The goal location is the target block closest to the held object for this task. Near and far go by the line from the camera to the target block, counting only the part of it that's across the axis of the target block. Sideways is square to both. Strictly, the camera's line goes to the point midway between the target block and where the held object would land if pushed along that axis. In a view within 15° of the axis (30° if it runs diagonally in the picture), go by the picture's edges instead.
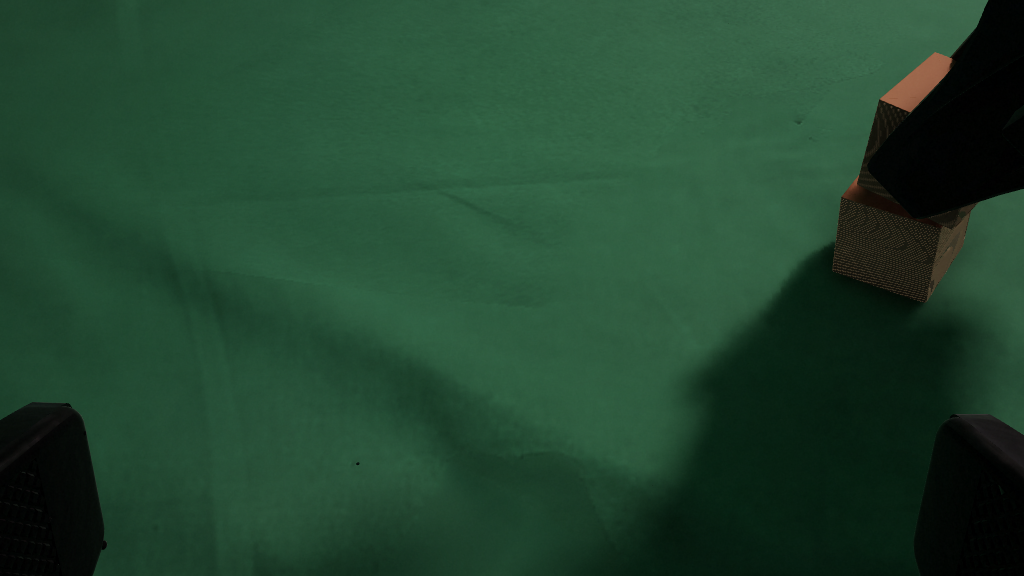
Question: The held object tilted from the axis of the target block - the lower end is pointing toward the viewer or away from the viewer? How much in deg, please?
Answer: 1° away

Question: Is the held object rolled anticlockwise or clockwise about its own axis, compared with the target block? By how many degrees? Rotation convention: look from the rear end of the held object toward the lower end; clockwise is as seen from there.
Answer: 7° clockwise

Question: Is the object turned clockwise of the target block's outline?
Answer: Yes.

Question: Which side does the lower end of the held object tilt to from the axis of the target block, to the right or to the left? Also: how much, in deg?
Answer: 6° left

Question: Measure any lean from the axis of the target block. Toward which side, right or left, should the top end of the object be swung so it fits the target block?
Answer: left

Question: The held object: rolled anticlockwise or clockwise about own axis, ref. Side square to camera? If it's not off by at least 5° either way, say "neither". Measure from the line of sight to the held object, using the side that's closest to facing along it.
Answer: Clockwise

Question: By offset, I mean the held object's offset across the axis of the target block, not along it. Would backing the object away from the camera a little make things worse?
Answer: No

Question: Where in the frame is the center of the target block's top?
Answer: [910, 183]

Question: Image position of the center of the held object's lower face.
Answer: [929, 181]

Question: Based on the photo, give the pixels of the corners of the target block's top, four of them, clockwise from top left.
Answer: [882, 143], [981, 170], [941, 228], [839, 197]

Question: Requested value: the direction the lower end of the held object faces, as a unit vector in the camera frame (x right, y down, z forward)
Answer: [0.04, 0.70, 0.71]

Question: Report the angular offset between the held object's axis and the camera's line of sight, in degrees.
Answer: 53

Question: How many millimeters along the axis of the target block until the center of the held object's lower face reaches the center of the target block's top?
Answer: 4.6 mm

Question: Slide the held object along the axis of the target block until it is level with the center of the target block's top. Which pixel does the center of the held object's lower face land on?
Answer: [927, 193]
